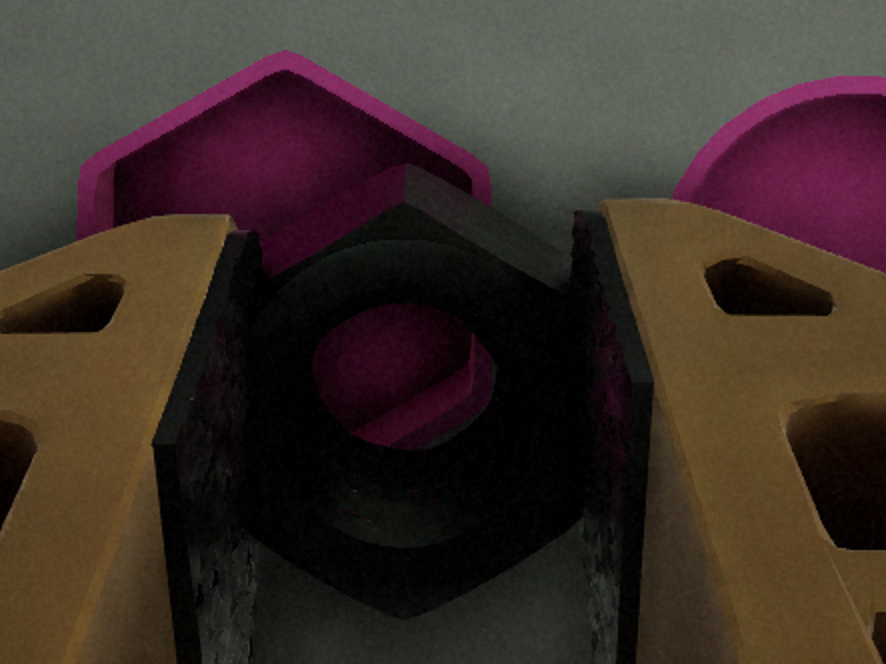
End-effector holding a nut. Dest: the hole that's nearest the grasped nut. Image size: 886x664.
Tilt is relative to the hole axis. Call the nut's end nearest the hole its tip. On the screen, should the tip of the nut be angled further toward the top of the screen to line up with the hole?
No

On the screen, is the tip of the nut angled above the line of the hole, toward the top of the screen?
Yes

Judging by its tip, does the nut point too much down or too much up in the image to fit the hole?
up

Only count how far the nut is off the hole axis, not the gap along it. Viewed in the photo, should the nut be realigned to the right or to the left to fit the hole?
Left

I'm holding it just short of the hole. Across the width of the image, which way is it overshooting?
To the right.

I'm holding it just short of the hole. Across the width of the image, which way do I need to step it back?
To the left.

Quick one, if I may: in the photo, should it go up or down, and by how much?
Up, 2.5 mm

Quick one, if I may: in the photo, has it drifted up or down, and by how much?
Down, 2.5 mm

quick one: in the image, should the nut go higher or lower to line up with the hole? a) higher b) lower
a
